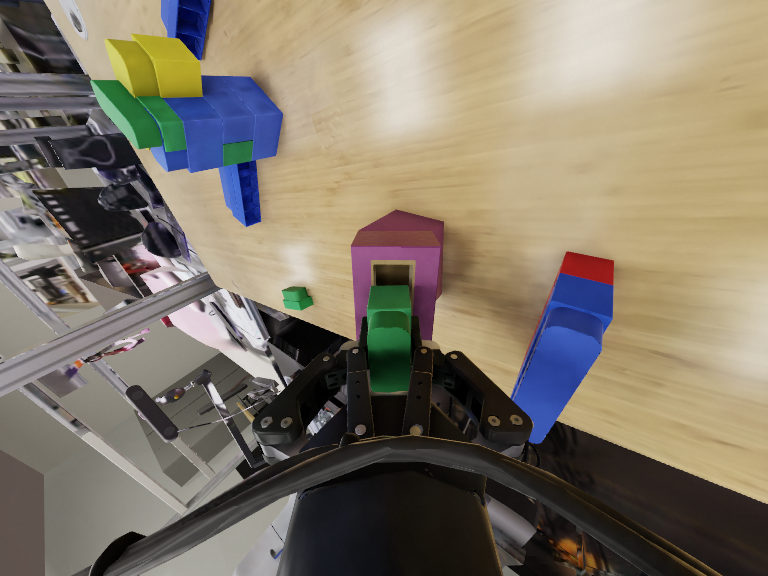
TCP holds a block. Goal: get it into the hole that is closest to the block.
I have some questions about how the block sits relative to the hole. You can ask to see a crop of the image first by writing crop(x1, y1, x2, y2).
crop(320, 230, 510, 420)
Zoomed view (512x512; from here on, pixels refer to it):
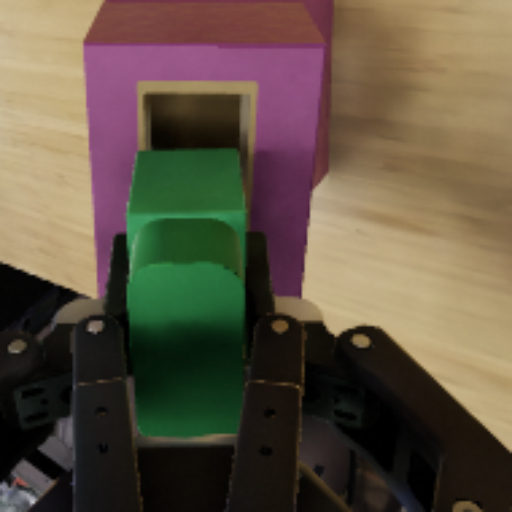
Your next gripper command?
Shift the block 2 mm to the right and 17 mm nearer to the camera. Then slide it straight in.
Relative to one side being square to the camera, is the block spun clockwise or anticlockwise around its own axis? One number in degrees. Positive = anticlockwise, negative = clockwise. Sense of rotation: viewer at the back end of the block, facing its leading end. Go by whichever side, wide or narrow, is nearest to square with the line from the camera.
+1.7
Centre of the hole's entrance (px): (195, 186)
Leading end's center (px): (189, 236)
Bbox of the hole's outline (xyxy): [143, 92, 251, 270]
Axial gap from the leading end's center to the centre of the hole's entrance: 3 mm
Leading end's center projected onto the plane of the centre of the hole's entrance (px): (189, 231)
